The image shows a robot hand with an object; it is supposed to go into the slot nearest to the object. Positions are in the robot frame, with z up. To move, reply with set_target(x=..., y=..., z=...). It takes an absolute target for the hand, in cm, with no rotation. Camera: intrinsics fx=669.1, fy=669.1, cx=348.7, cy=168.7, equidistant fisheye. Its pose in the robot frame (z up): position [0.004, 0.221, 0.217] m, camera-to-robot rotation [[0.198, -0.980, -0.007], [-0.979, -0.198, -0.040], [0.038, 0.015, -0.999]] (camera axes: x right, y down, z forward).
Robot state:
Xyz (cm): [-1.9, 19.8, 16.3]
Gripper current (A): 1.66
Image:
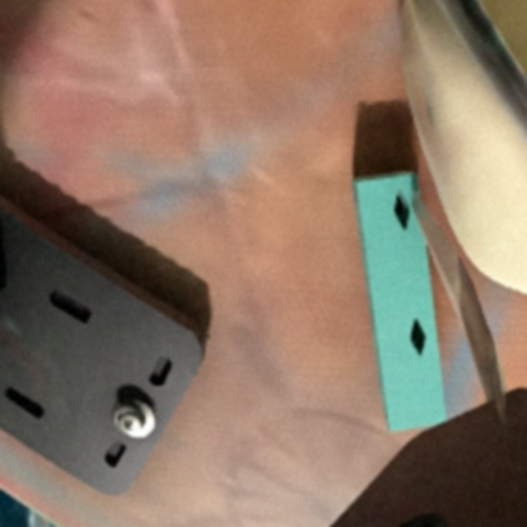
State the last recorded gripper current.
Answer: 1.66 A
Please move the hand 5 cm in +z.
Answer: set_target(x=-1.9, y=19.8, z=21.3)
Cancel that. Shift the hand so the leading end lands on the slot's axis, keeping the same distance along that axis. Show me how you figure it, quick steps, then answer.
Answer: Now at [-1.9, 19.8, 16.3]
Move by [-0.3, 0.3, 0.0]
x: -1.9 - 0.3 = -2.2
y: 19.8 + 0.3 = 20.1
z: 16.3 + 0.0 = 16.3
So: set_target(x=-2.2, y=20.1, z=16.3)
